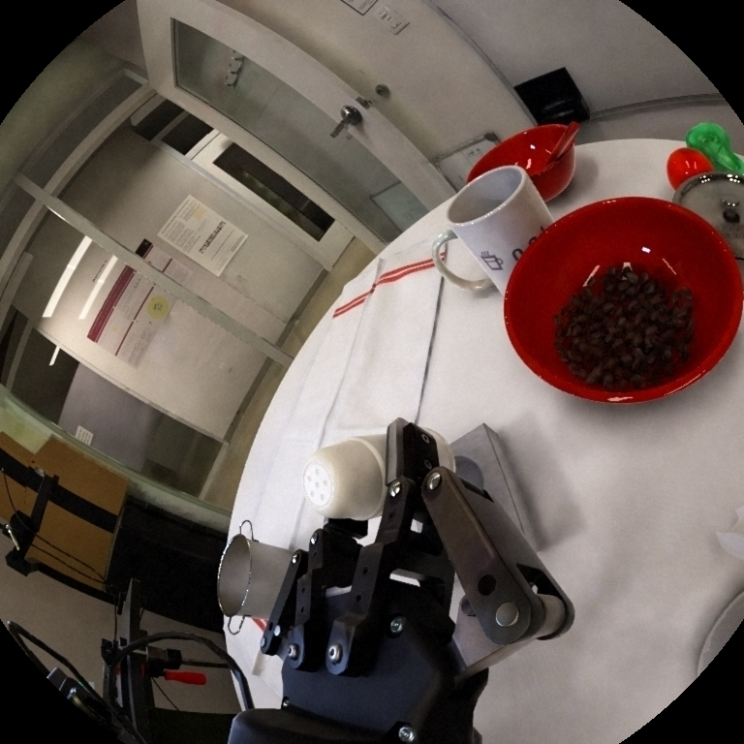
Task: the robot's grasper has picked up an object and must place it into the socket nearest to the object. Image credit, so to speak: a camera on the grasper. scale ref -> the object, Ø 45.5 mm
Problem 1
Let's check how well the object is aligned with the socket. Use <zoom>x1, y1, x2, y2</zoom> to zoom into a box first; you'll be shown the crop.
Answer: <zoom>290, 290, 560, 560</zoom>
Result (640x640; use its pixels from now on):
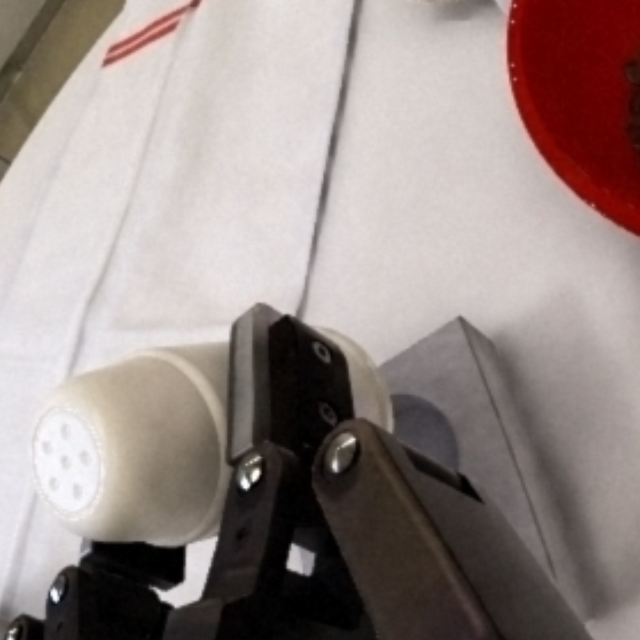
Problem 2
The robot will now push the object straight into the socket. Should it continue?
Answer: No. Swing the object's rear end 20 degrees up in the image and 14 degrees away from the camera, pivoting on its leading end. Shift the object 5.2 mm down in the image and 3.7 mm away from the camera. Then guide it straight in.
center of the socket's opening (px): (384, 472)
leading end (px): (309, 419)
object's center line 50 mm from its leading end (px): (162, 445)
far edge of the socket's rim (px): (326, 447)
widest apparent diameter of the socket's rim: 167 px
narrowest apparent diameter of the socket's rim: 135 px
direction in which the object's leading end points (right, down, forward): [0.67, 0.13, 0.73]
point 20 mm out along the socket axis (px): (344, 456)
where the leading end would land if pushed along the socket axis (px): (401, 460)
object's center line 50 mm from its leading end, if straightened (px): (154, 344)
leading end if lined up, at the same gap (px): (290, 433)
